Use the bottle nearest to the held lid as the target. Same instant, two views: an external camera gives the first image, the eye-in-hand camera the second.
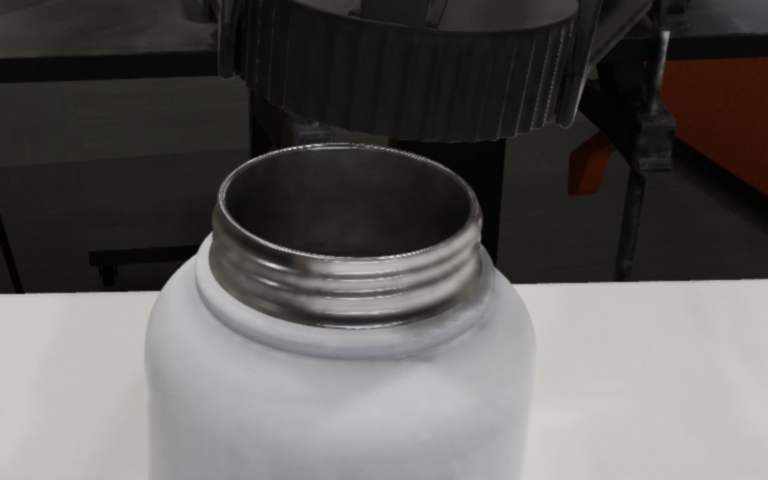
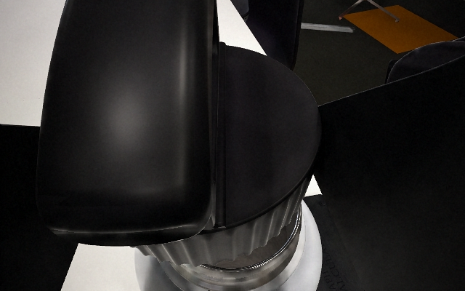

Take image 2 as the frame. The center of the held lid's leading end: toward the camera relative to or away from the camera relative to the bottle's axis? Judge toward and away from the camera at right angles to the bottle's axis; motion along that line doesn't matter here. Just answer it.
Toward
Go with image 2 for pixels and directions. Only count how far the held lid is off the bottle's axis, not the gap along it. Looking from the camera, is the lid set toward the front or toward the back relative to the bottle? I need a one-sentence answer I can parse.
It is set toward the front.
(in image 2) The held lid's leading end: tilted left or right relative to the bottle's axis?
Right
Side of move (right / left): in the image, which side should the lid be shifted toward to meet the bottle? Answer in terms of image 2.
Right
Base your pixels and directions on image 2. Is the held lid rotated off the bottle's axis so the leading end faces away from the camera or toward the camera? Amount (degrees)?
4° away
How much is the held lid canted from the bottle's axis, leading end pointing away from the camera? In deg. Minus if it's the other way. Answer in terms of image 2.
4
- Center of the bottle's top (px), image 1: x=348, y=195
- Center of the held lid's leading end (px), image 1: x=399, y=82
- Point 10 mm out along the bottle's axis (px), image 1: x=350, y=154
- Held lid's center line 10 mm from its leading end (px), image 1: x=405, y=37
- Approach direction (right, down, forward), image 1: [-0.05, 0.88, 0.47]
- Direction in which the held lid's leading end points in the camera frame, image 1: [-0.12, 0.90, 0.42]
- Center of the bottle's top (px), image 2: x=230, y=200
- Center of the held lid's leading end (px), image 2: x=203, y=161
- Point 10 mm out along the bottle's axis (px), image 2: x=231, y=185
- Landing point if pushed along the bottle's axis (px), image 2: x=206, y=204
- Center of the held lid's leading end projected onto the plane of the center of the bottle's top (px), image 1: x=392, y=196
